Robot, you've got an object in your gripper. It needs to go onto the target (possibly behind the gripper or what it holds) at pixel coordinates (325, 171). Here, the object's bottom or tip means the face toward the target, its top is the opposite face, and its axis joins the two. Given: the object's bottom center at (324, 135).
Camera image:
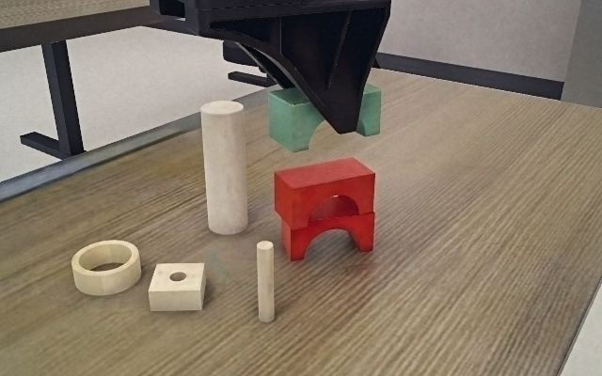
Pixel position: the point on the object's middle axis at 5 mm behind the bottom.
(325, 127)
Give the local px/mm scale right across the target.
1.6
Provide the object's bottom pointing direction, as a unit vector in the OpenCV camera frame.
[0.01, 0.90, 0.43]
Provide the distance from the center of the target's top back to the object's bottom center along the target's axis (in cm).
2.98
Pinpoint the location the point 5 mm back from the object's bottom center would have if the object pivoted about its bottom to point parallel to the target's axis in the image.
(325, 127)
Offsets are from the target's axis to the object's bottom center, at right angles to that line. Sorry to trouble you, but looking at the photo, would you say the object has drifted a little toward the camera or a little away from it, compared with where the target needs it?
toward
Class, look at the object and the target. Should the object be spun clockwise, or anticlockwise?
clockwise
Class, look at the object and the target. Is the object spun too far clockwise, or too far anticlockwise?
anticlockwise
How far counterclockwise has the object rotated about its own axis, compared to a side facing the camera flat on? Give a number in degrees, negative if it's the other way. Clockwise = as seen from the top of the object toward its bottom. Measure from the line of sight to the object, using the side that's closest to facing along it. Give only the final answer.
32
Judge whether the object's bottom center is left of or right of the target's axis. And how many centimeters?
0.08 cm left
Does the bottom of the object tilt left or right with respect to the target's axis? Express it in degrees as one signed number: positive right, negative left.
1
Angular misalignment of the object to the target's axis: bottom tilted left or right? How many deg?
1° right
